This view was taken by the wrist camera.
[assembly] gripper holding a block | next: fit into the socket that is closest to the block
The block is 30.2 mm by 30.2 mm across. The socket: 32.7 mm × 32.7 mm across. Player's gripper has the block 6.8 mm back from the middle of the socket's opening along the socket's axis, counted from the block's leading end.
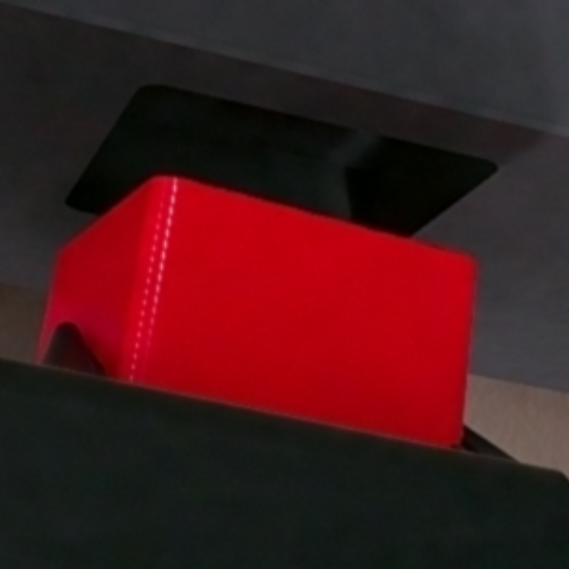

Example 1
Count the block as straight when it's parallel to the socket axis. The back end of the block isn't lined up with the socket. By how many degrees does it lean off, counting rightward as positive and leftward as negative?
-2°
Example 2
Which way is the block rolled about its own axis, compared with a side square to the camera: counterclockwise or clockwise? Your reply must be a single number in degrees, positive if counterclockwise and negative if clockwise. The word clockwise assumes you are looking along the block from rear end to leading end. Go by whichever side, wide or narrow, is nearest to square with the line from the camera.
-21
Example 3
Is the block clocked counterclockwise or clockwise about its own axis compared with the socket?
Clockwise
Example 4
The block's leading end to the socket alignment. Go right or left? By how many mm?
Right, 0.4 mm
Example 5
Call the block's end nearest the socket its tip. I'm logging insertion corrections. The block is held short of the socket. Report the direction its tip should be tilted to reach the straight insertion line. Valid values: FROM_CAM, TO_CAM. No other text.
FROM_CAM
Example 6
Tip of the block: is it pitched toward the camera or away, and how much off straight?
Toward, 3°
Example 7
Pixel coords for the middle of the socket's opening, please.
[267, 187]
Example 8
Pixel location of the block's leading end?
[256, 255]
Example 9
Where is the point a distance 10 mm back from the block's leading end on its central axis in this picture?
[241, 363]
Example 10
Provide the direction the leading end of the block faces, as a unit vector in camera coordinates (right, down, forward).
[0.14, -0.91, 0.39]
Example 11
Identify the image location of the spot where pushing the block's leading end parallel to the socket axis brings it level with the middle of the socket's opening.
[264, 186]
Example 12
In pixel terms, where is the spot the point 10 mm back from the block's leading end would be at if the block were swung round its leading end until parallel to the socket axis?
[245, 362]
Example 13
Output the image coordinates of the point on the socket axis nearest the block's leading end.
[260, 255]
